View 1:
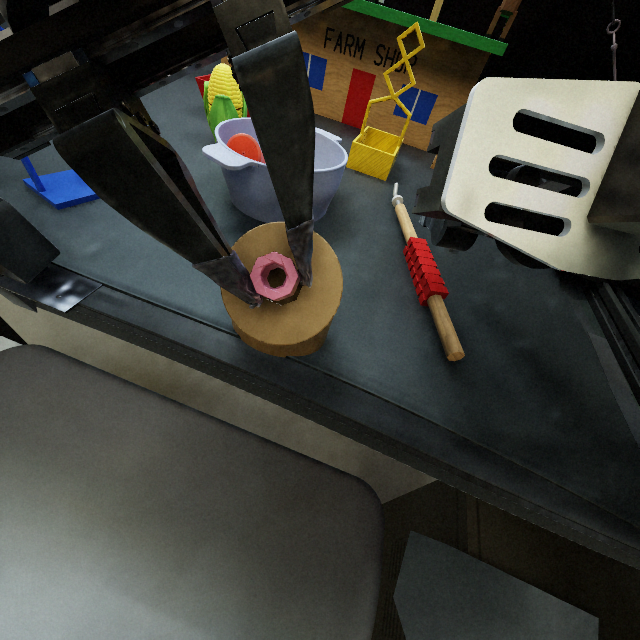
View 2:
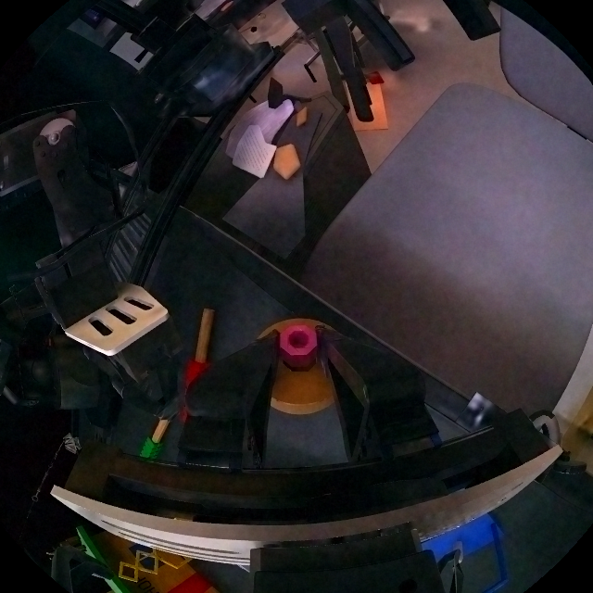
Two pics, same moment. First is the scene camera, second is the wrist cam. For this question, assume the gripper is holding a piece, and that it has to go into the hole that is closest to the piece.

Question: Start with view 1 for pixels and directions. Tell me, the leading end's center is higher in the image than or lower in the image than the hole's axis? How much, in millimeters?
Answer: higher, 1.9 mm
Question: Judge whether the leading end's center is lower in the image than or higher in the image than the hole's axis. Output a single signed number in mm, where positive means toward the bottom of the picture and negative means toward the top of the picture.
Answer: -1.9
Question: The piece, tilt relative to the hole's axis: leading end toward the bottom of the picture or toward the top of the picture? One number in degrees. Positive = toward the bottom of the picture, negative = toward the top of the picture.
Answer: 0
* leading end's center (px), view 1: (278, 278)
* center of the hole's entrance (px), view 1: (281, 284)
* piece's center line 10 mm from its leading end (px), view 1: (275, 276)
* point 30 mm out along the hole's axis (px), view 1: (270, 278)
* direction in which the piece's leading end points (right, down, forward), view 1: [0.01, -0.05, 1.00]
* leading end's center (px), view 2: (298, 352)
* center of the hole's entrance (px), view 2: (299, 357)
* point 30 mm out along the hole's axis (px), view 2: (299, 326)
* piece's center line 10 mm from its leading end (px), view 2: (298, 342)
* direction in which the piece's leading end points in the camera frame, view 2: [0.02, 0.71, 0.70]
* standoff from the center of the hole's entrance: 8.2 mm
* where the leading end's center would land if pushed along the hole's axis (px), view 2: (299, 359)
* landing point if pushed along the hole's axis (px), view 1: (280, 280)
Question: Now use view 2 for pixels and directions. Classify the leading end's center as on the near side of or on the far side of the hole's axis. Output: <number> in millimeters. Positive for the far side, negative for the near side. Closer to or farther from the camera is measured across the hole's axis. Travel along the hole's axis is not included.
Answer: -1.8
